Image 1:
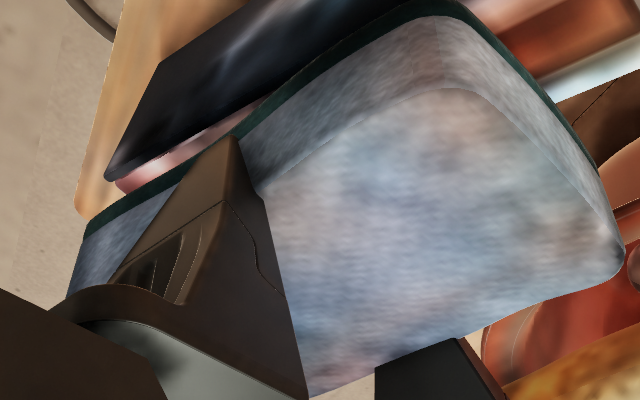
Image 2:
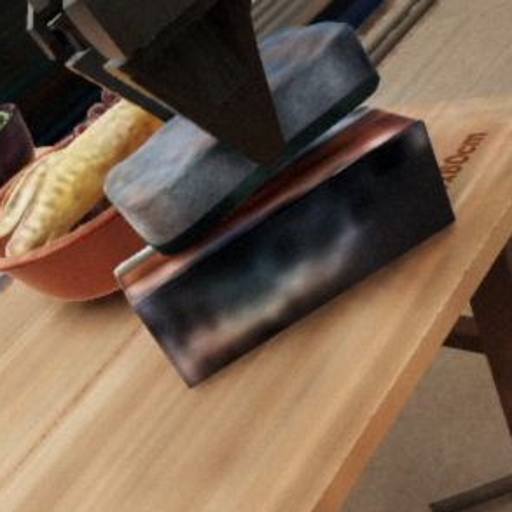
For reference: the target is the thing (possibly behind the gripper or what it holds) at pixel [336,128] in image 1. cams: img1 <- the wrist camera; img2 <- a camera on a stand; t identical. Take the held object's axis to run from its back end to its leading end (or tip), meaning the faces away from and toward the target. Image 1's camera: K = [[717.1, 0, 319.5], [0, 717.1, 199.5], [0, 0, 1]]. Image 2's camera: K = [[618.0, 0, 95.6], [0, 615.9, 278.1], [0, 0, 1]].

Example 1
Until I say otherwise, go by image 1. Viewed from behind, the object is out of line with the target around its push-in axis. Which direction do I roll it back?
Clockwise
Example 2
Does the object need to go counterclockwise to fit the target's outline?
No
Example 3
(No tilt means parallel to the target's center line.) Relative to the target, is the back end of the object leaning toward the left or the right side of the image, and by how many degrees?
Toward the right side, 9 degrees
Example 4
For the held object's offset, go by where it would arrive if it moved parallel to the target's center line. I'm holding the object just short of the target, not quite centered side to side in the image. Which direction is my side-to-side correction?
Leftward.
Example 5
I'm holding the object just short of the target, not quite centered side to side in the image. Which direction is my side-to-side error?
Rightward.
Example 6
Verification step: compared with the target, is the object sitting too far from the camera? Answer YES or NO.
YES
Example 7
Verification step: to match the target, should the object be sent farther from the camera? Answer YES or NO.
NO
